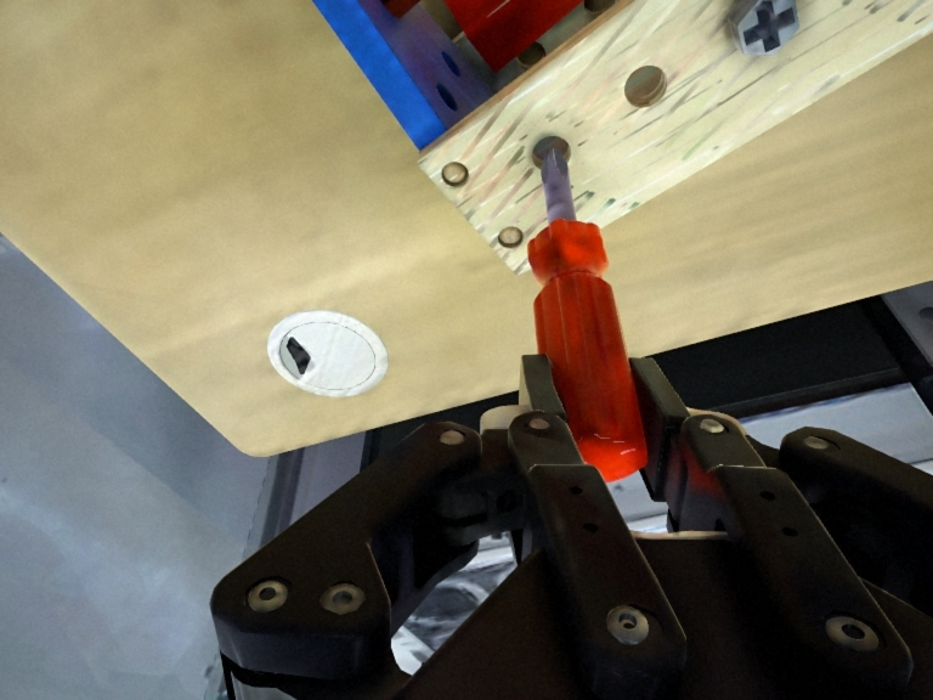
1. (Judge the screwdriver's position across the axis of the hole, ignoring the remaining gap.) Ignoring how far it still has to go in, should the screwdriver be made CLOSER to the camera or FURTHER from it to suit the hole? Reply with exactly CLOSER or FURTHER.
FURTHER
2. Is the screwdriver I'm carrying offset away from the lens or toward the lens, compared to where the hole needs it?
It's offset toward the lens.
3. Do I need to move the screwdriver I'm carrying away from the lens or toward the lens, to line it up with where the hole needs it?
I need to move it away from the lens.
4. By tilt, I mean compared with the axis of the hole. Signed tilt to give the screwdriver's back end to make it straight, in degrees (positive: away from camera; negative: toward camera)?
-6°
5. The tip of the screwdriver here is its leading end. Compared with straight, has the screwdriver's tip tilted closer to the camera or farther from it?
Closer to the camera.
